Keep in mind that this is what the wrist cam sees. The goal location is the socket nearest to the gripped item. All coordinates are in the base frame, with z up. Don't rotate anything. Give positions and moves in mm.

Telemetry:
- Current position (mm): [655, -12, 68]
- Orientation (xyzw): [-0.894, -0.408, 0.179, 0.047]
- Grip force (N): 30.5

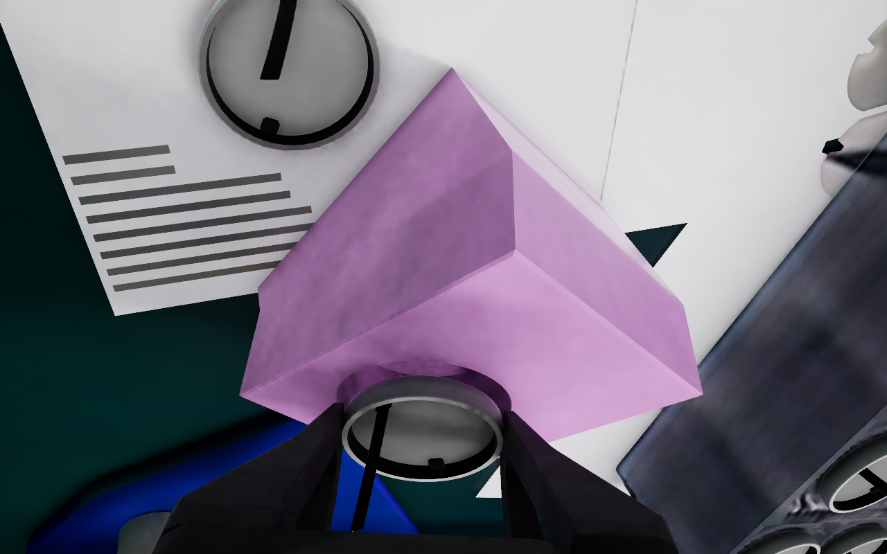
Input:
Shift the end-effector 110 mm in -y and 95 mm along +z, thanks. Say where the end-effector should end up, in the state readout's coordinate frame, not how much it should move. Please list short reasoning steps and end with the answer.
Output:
Now at [655, -12, 68]
Move by [0, -110, 95]
x: 655 + 0 = 655
y: -12 - 110 = -122
z: 68 + 95 = 163
Final answer: [655, -122, 163]
